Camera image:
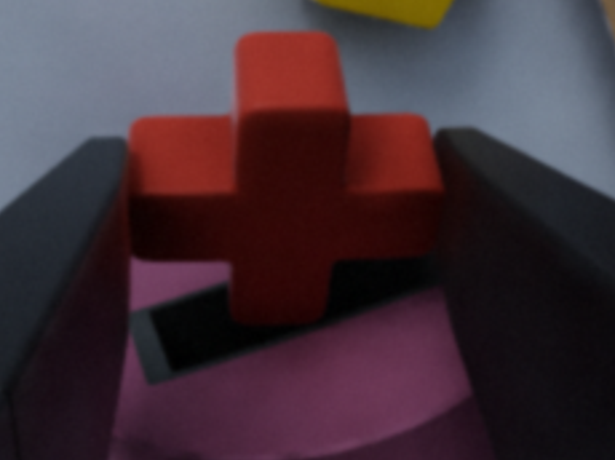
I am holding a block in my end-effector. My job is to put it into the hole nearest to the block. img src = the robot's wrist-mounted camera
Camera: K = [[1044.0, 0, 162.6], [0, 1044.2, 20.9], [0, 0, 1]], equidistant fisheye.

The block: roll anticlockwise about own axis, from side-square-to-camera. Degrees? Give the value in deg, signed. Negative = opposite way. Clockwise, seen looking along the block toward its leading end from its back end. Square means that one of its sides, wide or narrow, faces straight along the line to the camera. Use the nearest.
7

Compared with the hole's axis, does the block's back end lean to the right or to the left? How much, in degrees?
Right, 12°

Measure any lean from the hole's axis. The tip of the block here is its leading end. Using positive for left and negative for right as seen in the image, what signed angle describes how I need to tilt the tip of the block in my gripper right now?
-12°

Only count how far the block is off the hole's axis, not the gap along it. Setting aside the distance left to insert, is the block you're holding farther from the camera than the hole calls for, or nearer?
Nearer

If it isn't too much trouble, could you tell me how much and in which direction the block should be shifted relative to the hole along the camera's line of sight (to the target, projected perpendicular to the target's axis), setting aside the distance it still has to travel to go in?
3.4 mm away from the camera

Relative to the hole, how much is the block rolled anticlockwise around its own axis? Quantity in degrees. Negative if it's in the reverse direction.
-15

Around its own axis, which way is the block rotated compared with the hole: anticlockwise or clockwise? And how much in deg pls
Clockwise, 15°

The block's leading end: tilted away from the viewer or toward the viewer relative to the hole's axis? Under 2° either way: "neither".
Away

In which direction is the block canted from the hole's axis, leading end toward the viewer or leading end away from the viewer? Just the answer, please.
Away

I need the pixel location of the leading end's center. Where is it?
(273, 286)

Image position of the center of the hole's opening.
(301, 293)

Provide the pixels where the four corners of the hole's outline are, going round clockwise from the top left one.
(148, 311), (411, 221), (461, 270), (171, 373)

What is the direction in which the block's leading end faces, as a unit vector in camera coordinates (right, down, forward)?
[0.02, 0.81, 0.59]

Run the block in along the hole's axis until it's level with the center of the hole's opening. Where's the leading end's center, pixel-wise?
(280, 313)

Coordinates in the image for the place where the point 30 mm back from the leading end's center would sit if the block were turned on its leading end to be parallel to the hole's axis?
(215, 48)
